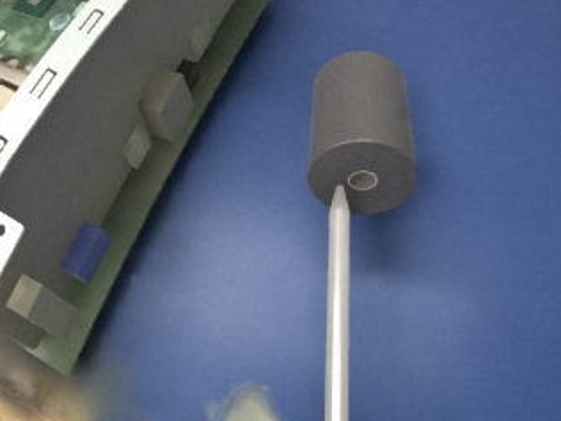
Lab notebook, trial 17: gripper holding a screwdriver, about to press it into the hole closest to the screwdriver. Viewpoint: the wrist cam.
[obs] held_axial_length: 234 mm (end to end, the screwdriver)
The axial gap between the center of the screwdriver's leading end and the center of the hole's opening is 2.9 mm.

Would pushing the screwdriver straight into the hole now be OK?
Not yet. Tilt the screwdriver's tail end 5.2° nearer to the camera, pivoting on its leading end. Shift the screwdriver 7.4 mm to the right. Then slide it straight in.
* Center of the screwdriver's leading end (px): [340, 186]
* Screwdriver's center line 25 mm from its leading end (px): [338, 253]
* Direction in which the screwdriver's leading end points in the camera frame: [0.01, -0.72, 0.69]
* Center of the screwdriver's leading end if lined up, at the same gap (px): [362, 187]
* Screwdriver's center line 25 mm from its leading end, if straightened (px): [339, 249]
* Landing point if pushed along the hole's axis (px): [340, 179]
